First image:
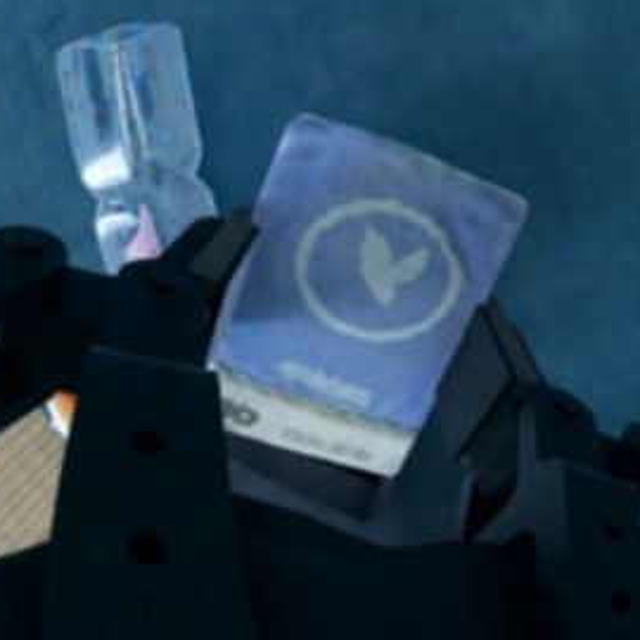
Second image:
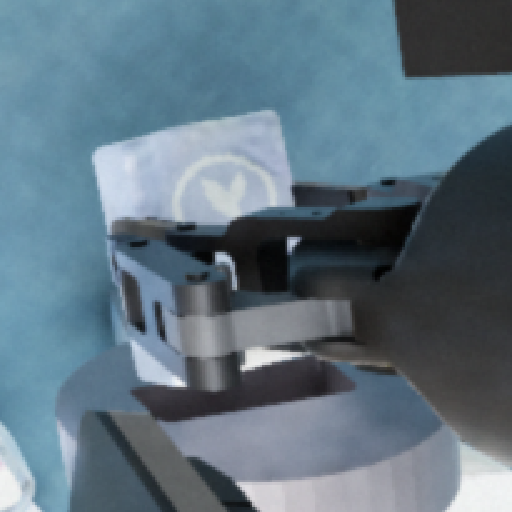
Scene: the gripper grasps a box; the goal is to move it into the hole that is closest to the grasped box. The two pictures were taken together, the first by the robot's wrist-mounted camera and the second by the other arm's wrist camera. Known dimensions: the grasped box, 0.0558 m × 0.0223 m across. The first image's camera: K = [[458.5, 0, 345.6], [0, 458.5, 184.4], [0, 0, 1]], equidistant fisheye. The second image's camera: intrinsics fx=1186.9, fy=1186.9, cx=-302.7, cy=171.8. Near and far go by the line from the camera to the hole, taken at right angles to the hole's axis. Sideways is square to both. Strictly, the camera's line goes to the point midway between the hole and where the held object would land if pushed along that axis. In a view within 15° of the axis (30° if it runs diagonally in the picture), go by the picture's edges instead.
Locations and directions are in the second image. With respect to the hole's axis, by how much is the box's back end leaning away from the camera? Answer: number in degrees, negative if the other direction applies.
15

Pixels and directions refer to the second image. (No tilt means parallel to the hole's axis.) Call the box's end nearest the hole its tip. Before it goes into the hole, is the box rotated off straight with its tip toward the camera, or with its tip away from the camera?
It's rotated with its tip toward the camera.

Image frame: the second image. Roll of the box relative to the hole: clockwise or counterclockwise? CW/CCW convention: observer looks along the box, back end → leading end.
Counterclockwise

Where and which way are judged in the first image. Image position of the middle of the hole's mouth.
x=288, y=443

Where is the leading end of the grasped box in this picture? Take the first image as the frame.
x=294, y=430

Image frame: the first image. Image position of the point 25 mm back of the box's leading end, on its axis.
x=327, y=353

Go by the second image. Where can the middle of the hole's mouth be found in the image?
x=241, y=389

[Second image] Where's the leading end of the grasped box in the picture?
x=238, y=368

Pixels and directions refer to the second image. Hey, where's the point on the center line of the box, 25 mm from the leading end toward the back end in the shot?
x=219, y=288

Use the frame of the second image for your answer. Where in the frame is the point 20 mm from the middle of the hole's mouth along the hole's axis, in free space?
x=233, y=329

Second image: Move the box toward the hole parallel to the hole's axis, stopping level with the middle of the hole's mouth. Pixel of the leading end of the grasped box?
x=241, y=389

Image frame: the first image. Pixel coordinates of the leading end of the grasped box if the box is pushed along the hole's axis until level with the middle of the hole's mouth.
x=288, y=444
